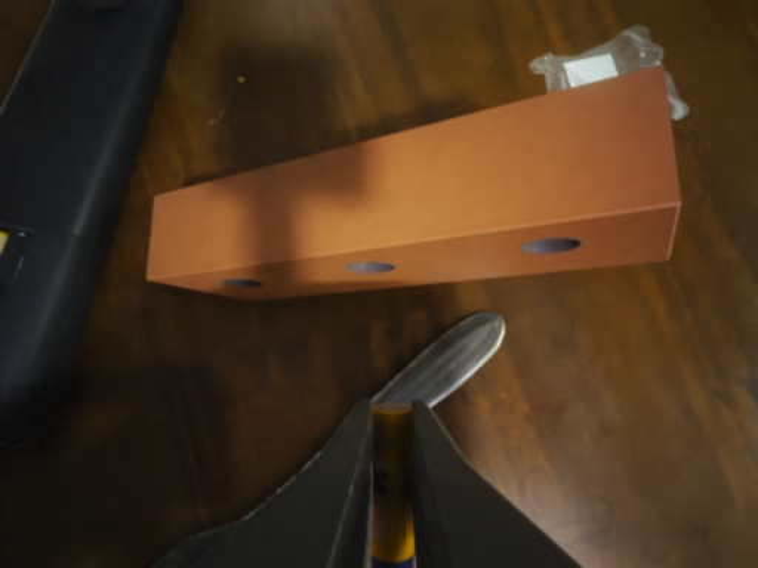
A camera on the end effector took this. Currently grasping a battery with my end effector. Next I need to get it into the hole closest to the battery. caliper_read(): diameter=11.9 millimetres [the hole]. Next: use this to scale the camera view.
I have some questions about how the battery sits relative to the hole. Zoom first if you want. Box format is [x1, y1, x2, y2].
[180, 138, 610, 568]
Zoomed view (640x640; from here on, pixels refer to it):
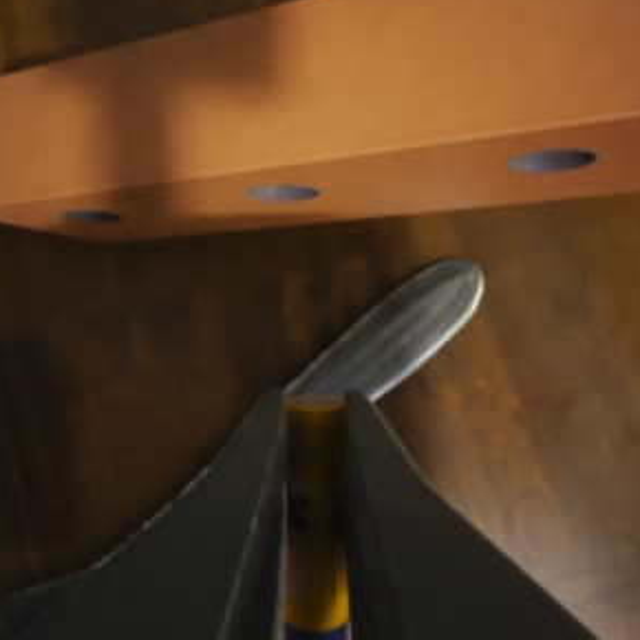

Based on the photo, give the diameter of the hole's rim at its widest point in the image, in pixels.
68 px

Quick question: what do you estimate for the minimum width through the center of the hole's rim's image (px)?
16 px

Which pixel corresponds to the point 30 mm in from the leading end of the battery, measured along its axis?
[315, 592]

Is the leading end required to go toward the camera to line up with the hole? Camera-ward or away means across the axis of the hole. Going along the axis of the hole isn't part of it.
no

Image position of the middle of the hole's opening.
[284, 193]

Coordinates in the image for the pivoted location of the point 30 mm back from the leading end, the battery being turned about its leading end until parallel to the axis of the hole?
[315, 606]

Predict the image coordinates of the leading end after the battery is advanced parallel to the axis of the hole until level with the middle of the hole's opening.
[314, 186]

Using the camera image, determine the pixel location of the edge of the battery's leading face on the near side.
[315, 408]

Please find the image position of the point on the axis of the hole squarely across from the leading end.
[283, 399]

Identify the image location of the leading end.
[314, 401]

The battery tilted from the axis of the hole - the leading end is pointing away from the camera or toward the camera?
toward

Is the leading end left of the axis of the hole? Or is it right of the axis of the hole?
right

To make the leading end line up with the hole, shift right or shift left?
left
